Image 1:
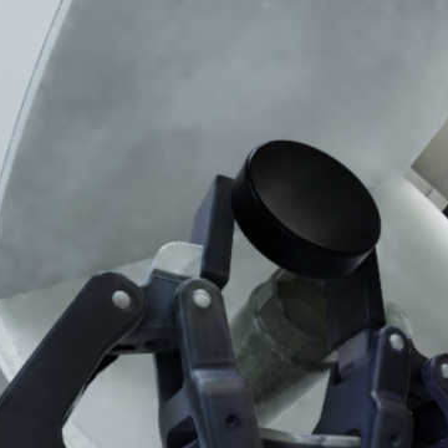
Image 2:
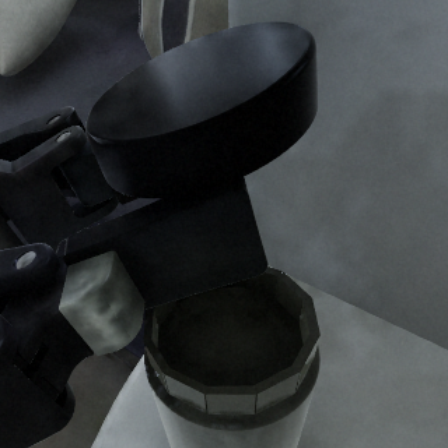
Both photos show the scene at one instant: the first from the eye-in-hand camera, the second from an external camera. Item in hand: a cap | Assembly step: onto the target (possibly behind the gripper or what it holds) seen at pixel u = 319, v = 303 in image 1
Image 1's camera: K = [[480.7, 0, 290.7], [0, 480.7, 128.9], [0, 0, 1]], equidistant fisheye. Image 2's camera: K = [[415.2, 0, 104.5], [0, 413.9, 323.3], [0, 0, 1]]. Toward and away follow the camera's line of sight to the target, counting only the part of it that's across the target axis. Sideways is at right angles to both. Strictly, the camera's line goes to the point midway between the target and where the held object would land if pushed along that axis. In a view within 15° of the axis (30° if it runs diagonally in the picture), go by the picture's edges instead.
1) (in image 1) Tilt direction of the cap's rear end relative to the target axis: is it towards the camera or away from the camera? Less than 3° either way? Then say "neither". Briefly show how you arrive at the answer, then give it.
Leading end at [298, 218]
10 mm back along its center line: [315, 196]
If it were straight, that would be at [316, 194]
The difference has a component of 2.4 px towards the camera
At about 1.46 px/mm, that's 2.4 / 1.46 = 1.6 mm
Its rear end leans asin(1.6 / 10) = 9° that way, so its leading end points away from the camera
Answer: towards
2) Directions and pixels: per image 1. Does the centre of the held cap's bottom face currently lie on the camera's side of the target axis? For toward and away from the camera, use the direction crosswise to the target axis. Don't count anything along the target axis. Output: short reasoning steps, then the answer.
Image 1: leading end at [298, 218], target at [319, 303]
Image 2: leading end at [200, 134], target at [225, 320]
Let g be the gap along the axis, d the offset away from image 1's camera, and s the offset to the right in image 1
s ≈ -23.0 mm
In image 1 it looks 15.0 mm out along the axis: 0.82 g + 0.56 d + 0.04 s = 15.0
In image 2 it looks -3.6 mm across the axis (right is positive): 0.88 d - 0.47 s = -3.6
Solving: g = 30.6 mm, d = -16.4 mm
Answer: yes
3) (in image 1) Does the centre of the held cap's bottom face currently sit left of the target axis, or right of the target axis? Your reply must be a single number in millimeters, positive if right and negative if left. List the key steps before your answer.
Leading end at [298, 218], target at [319, 303]
Gap along the axis ≈ 30.7 mm
Pushed straight on, it lands at [249, 282]
Its miss has a component of 66.3 px left
Scale that way ≈ 2.89 px/mm
Offset = 66.3 / 2.89 = 22.9 mm
Answer: -22.9
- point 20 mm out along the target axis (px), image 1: [351, 267]
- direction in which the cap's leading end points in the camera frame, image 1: [-0.46, 0.74, 0.49]
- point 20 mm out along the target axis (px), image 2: [222, 260]
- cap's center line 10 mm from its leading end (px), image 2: [189, 87]
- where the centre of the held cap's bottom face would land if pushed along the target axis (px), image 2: [208, 239]
